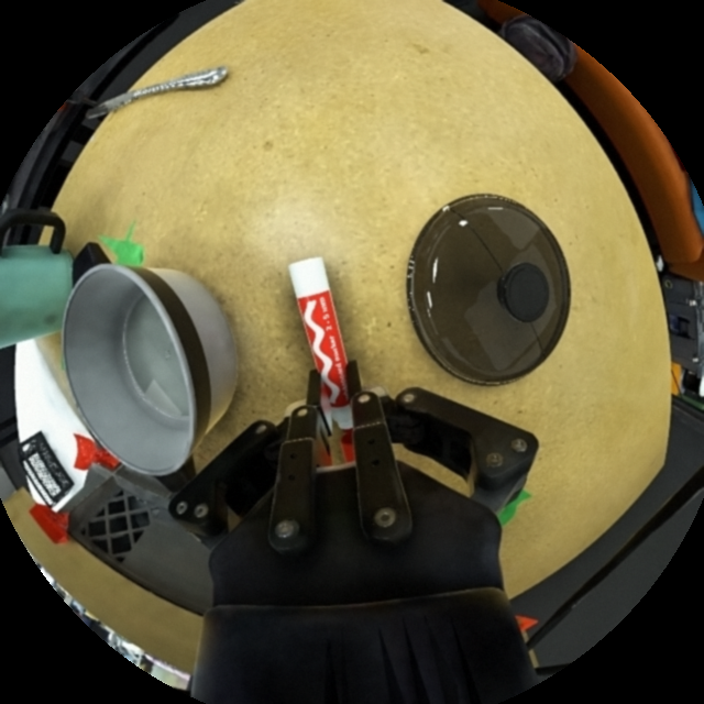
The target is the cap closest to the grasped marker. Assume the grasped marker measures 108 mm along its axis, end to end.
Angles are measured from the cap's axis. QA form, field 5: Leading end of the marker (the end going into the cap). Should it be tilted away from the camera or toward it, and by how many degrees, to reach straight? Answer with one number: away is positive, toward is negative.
-4°

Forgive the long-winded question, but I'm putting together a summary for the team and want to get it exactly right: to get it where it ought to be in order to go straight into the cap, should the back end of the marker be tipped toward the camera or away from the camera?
Away
